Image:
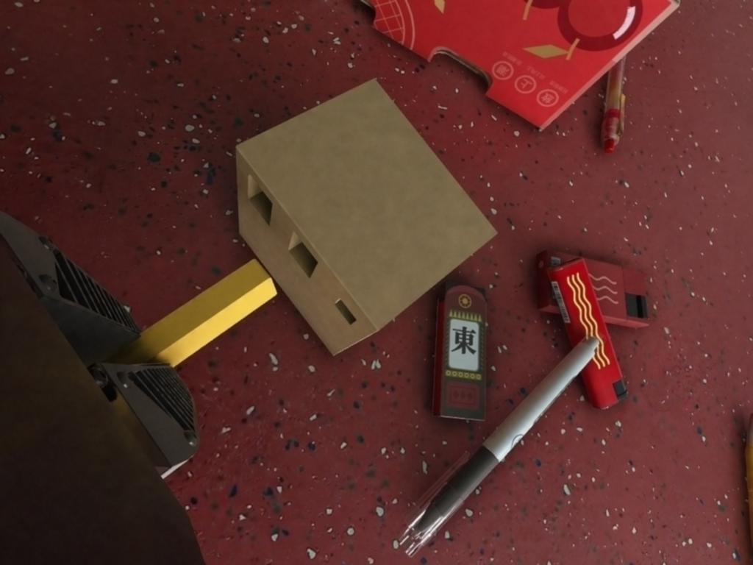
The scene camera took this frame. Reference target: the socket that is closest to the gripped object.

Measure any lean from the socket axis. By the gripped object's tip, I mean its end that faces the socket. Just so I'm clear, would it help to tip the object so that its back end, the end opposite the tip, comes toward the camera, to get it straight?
Yes
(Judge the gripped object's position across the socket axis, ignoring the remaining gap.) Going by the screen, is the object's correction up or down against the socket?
The correction is down on the screen.
